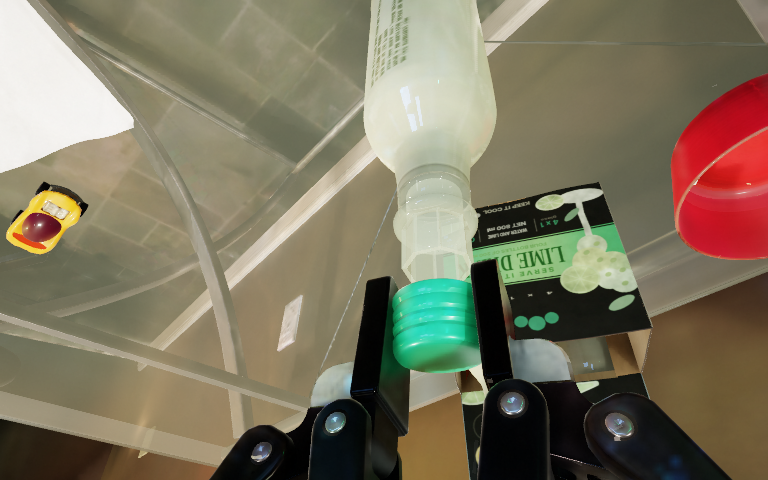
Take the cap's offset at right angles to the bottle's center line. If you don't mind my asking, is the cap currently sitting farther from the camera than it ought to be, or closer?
farther
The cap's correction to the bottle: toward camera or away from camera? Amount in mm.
Toward camera, 4.4 mm.
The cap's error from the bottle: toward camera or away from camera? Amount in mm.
Away from camera, 4.4 mm.
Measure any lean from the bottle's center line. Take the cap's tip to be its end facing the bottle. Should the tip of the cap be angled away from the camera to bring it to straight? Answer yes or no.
yes
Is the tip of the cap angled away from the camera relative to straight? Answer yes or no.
no
